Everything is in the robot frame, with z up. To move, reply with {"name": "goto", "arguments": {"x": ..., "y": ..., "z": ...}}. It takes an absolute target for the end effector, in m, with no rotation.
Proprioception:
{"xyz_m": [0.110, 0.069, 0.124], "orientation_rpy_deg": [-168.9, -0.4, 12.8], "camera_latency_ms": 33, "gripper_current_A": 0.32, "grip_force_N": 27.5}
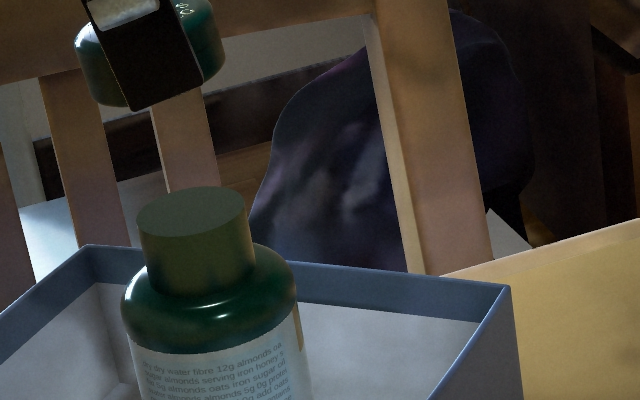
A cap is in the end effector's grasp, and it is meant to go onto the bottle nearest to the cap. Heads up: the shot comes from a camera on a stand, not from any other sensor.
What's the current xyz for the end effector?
[0.110, 0.069, 0.124]
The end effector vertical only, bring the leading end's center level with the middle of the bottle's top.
{"name": "goto", "arguments": {"x": 0.110, "y": 0.069, "z": 0.089}}
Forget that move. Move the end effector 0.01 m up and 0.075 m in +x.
{"name": "goto", "arguments": {"x": 0.185, "y": 0.069, "z": 0.134}}
